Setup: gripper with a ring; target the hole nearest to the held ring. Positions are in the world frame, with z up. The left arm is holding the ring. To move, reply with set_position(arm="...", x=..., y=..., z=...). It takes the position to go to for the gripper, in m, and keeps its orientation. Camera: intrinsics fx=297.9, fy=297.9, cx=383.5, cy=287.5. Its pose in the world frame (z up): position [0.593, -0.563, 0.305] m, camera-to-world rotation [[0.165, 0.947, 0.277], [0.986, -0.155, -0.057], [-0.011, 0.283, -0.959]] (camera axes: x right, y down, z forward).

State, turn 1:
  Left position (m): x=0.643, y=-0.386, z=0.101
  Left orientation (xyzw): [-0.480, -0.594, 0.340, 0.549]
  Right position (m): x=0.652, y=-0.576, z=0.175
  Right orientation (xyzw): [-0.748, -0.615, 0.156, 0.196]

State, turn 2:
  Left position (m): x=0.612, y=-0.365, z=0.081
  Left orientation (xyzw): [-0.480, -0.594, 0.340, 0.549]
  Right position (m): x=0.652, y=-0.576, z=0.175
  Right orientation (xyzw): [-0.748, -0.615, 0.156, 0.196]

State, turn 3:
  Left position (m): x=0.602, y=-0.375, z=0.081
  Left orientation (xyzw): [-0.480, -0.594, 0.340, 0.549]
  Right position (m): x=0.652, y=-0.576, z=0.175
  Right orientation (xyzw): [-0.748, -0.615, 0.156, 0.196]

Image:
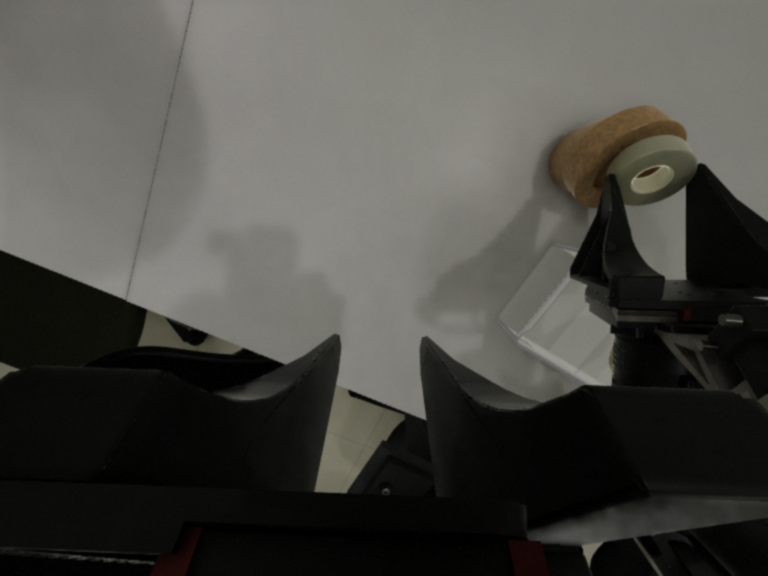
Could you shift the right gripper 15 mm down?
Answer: set_position(arm="right", x=0.652, y=-0.576, z=0.160)
